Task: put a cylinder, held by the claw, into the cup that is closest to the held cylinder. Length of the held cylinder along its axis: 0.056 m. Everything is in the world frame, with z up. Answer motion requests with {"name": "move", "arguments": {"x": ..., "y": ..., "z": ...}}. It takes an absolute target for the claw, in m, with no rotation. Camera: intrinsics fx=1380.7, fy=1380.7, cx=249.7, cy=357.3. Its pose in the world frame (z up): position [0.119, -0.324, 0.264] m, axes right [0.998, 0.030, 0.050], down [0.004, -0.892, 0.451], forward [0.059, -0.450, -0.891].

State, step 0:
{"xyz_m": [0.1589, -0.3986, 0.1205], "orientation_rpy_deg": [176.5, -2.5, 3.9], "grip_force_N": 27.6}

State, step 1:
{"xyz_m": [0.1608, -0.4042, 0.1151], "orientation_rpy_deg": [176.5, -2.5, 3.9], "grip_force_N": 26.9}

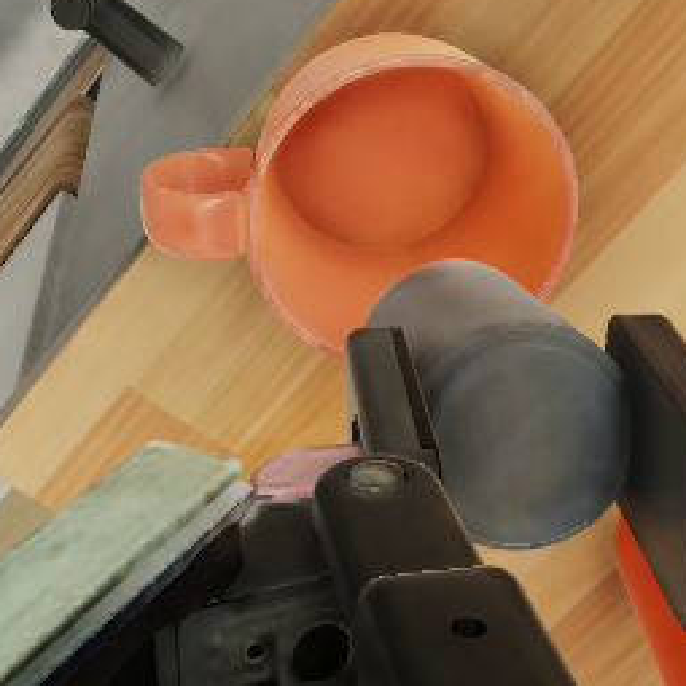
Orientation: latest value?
[176.5, -2.5, 3.9]
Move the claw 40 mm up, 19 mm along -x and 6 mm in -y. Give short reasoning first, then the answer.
Now at [0.1608, -0.4042, 0.1151]
Move by [-0.0190, -0.0060, 0.0400]
x: 0.1608 - 0.0190 = 0.1418
y: -0.4042 - 0.0060 = -0.4102
z: 0.1151 + 0.0400 = 0.1551
Final answer: {"name": "move", "arguments": {"x": 0.1418, "y": -0.4102, "z": 0.1551}}
